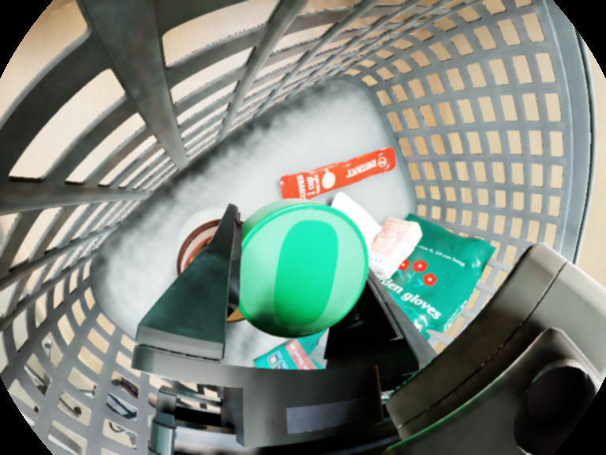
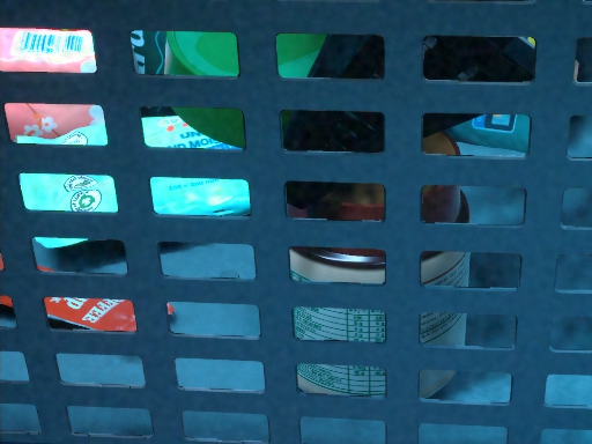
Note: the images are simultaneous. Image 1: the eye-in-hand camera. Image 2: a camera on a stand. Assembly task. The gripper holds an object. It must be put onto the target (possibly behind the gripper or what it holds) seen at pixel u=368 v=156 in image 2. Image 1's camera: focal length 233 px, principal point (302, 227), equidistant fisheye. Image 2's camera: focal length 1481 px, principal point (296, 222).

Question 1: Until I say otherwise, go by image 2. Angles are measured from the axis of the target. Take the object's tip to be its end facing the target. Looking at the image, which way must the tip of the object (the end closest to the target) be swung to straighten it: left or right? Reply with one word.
right
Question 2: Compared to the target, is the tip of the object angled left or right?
Left.
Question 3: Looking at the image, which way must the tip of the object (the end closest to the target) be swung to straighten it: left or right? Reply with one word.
right
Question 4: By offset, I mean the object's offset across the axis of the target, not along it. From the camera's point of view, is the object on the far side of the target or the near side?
The far side
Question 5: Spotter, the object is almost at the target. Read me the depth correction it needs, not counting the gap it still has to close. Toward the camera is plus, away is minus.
+8 mm
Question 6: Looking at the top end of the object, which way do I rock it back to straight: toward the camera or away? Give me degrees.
Away from the camera, 7°
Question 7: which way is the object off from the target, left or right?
left
